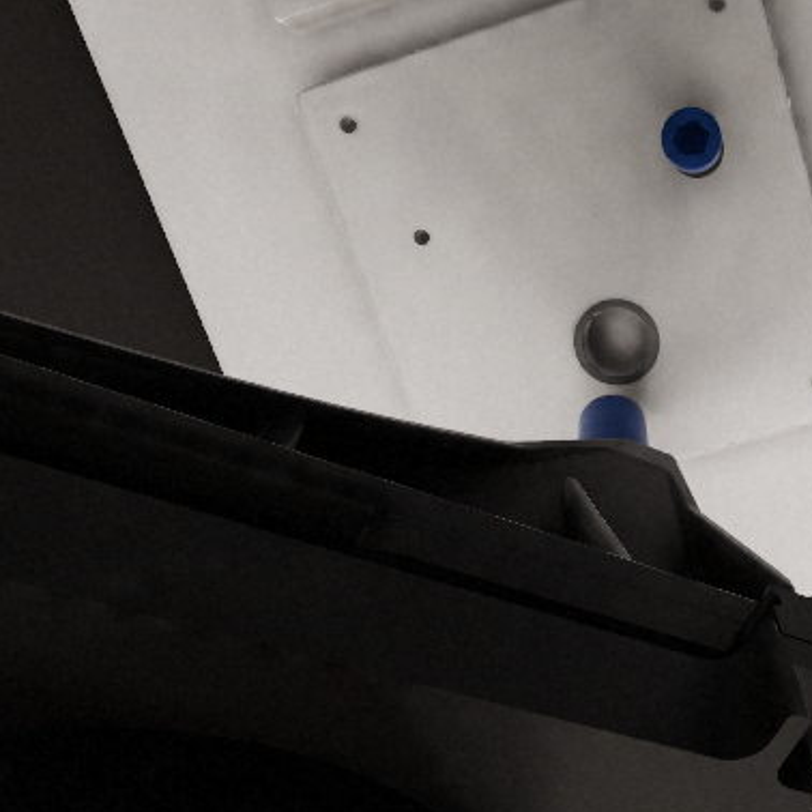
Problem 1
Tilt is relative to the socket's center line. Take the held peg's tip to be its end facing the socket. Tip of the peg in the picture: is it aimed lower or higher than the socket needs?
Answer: higher
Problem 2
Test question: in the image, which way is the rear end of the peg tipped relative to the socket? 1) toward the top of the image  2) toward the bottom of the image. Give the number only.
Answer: 2
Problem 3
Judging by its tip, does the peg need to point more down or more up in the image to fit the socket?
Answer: down
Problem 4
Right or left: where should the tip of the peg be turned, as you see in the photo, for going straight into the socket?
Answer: right
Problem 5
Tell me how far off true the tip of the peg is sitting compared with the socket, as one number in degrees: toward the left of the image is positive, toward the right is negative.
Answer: 9°
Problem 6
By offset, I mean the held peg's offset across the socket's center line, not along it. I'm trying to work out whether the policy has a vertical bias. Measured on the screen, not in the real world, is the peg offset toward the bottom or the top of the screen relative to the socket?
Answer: Bottom
